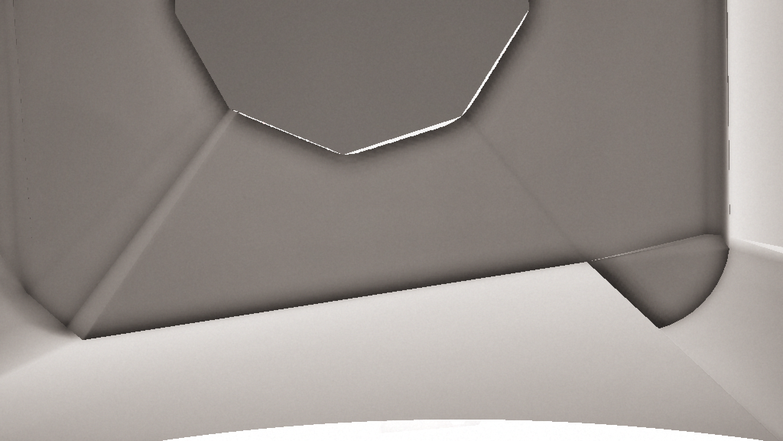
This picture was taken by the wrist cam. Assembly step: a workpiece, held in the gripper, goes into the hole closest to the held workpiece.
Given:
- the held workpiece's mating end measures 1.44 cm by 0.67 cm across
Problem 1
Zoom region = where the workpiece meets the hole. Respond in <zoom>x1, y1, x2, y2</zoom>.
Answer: <zoom>280, 181, 540, 441</zoom>
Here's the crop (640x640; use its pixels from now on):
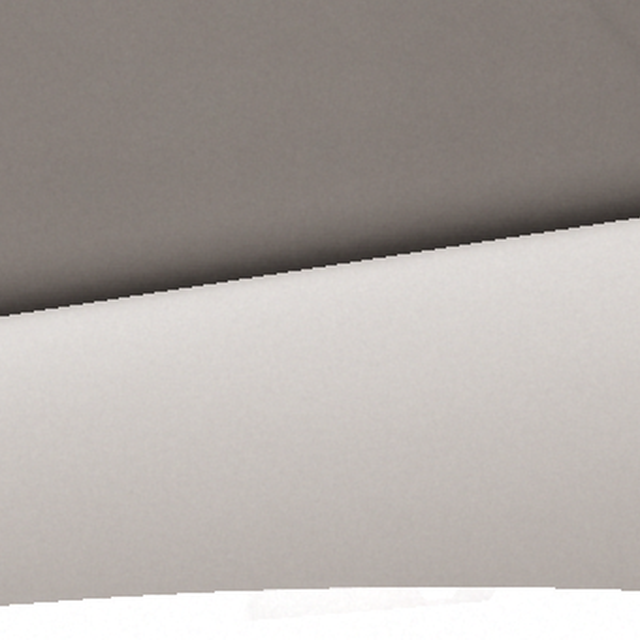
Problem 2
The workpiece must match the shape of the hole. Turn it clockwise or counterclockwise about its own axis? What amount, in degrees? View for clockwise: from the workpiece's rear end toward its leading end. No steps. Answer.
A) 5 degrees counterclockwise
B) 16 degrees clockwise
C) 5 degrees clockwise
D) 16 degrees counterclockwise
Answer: B
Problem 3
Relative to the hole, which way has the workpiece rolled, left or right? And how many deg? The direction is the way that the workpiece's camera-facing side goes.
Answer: 16 degrees right
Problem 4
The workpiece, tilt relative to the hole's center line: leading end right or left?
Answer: Left
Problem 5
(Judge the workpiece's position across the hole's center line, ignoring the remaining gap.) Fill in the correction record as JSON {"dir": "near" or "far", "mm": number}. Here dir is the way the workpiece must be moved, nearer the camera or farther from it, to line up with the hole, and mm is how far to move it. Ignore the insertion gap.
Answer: {"dir": "far", "mm": 5}
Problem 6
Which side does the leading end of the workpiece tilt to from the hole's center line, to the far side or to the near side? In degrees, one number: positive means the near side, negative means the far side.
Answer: 10
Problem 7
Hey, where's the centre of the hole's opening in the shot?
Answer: (356, 567)
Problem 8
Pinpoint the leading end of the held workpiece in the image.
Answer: (319, 606)
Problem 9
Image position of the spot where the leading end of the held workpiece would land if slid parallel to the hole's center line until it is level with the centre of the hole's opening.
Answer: (324, 635)
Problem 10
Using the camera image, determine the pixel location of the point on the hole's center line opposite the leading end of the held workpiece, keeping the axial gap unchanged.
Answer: (351, 538)
